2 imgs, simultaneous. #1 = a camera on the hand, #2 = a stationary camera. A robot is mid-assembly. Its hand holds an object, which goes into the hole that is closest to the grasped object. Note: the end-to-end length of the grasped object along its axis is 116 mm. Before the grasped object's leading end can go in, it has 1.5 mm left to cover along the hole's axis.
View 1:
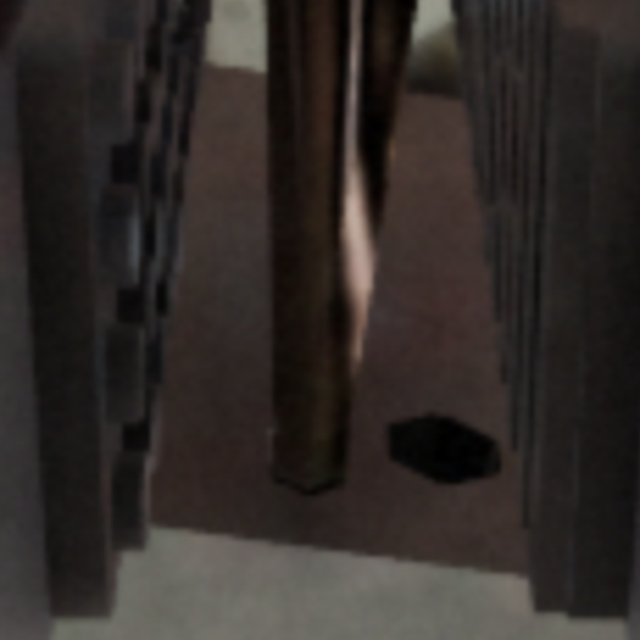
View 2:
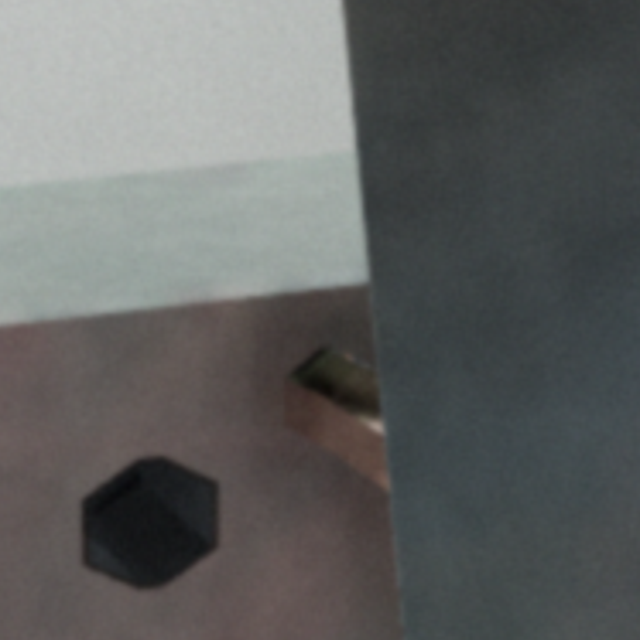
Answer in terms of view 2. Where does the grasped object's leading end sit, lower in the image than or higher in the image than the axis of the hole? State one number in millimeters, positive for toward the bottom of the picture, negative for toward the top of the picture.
-7
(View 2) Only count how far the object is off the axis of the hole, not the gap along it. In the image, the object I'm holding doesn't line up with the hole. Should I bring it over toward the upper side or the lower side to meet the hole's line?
lower
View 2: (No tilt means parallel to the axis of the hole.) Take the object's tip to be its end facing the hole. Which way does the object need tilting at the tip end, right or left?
Right
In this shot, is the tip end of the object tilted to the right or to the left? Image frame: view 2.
It's tilted to the left.
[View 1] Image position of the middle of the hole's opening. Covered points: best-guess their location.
[443, 448]
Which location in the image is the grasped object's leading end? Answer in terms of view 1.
[308, 471]
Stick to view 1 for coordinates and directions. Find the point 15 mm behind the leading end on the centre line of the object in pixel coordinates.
[316, 261]
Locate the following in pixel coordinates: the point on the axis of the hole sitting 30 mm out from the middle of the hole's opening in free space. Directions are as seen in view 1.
[530, 40]
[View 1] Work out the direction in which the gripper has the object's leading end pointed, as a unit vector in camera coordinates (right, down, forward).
[-0.03, 0.94, 0.33]
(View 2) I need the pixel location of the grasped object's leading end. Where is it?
[324, 395]
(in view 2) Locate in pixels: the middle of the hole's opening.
[151, 523]
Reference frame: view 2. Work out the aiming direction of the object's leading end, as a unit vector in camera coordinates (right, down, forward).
[-0.43, -0.28, 0.86]
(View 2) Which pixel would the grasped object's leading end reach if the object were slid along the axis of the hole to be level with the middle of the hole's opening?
[313, 387]
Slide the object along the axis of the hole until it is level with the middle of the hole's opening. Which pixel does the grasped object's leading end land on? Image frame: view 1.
[304, 490]
